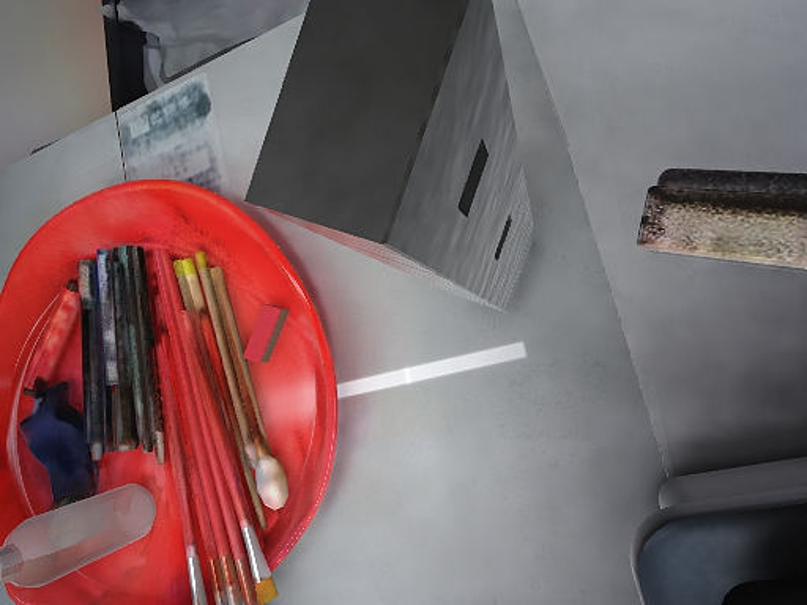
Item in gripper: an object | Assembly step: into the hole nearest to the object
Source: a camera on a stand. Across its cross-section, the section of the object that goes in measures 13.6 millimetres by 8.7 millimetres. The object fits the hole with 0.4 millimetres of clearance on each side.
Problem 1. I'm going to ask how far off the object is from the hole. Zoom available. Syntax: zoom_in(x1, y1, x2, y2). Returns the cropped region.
zoom_in(387, 0, 807, 420)
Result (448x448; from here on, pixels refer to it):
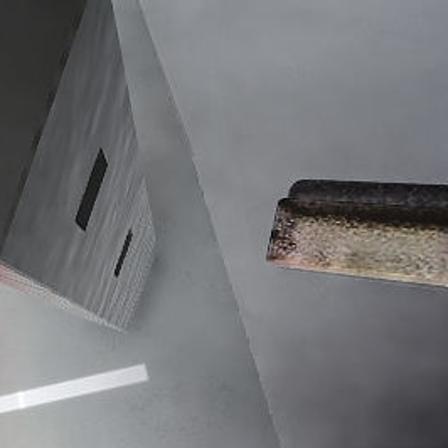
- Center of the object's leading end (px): (273, 226)
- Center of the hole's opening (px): (91, 191)
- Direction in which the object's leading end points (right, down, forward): [-0.87, -0.19, 0.46]
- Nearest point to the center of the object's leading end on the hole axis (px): (269, 234)
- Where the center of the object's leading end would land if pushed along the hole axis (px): (91, 183)
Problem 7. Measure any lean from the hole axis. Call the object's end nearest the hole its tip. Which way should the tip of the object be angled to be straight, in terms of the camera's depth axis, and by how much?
Toward the camera, 7°
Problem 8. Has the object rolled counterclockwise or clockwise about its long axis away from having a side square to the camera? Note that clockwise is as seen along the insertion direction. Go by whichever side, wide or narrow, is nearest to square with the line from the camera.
Clockwise
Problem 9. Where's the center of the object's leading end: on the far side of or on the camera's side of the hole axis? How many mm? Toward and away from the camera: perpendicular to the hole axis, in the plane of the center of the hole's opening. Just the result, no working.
Camera's side, 1.6 mm
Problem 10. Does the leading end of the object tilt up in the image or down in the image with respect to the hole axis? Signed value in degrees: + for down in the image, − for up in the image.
9
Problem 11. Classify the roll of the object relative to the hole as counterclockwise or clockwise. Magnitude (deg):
Counterclockwise, 2 degrees
